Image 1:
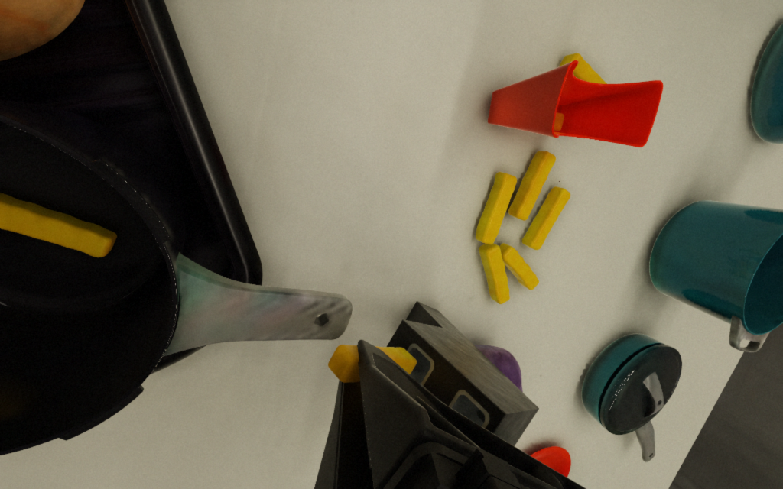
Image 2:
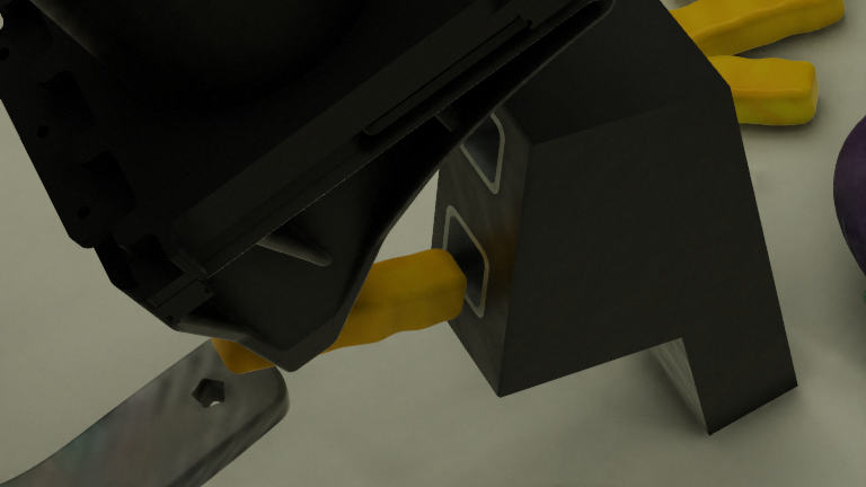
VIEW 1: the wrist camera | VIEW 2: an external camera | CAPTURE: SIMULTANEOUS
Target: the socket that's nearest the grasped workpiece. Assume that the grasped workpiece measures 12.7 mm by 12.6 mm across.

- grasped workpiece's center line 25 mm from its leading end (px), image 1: (378, 363)

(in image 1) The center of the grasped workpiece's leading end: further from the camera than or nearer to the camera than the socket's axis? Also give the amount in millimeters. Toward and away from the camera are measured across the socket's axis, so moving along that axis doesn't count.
4.0 mm further

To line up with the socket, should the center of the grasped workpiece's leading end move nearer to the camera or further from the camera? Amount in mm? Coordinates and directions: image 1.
4.0 mm nearer
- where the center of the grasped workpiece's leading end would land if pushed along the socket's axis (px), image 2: (465, 278)

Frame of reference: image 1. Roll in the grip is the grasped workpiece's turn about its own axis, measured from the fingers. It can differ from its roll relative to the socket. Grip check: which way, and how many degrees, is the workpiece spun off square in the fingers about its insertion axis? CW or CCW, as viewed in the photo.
CCW 6°
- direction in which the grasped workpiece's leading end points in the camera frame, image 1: [0.57, 0.25, 0.78]
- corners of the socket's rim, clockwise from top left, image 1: (413, 345), (432, 364), (417, 389), (398, 369)

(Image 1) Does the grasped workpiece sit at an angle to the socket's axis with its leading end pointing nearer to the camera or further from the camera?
further

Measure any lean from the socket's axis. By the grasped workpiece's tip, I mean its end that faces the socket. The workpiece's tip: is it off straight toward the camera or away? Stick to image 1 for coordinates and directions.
Away, by 4°.
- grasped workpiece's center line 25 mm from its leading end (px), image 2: (347, 308)
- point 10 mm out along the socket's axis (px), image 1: (403, 366)
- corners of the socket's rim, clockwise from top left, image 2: (450, 209), (485, 259), (479, 312), (445, 262)
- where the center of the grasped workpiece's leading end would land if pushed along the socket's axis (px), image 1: (409, 363)
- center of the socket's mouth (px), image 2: (465, 261)
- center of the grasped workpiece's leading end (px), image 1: (407, 363)
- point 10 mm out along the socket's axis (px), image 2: (421, 274)
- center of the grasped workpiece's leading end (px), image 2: (456, 281)

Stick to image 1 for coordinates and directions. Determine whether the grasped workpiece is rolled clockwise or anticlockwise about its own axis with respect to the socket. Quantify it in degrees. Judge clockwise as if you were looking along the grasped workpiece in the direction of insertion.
1 degree anticlockwise
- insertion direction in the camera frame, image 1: [0.63, 0.28, 0.73]

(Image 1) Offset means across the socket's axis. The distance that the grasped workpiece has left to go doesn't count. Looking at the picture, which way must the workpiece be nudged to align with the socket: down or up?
Down

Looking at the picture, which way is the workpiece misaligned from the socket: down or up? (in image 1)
Up
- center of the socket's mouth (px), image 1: (415, 366)
